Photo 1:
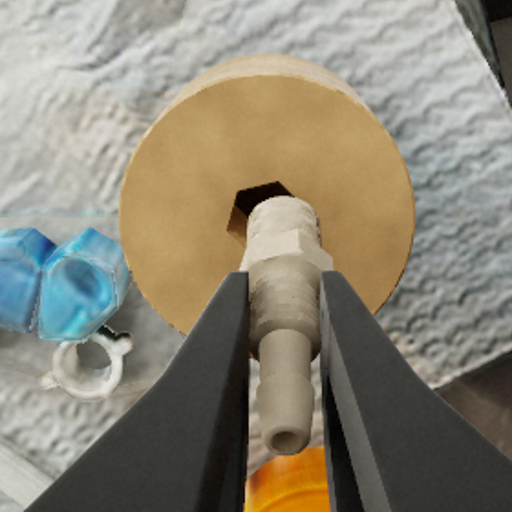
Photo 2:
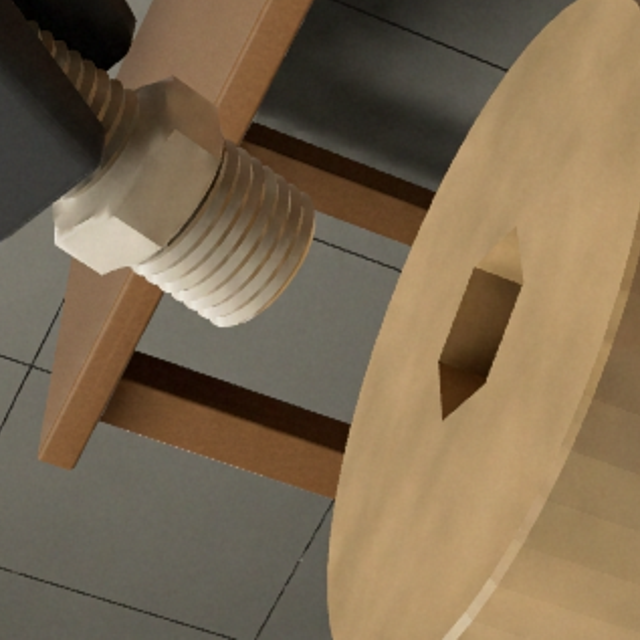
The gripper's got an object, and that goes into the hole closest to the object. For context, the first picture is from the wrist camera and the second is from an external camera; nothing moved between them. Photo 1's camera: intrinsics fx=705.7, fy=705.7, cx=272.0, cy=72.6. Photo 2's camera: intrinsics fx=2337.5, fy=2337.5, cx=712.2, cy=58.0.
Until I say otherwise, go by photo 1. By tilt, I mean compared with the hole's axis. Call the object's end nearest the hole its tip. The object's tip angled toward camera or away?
toward
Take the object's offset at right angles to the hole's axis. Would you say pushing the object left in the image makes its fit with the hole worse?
No
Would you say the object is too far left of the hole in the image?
No
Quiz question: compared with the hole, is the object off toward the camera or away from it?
Toward it
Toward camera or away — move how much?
5.3 mm away from the camera.
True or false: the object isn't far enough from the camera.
True
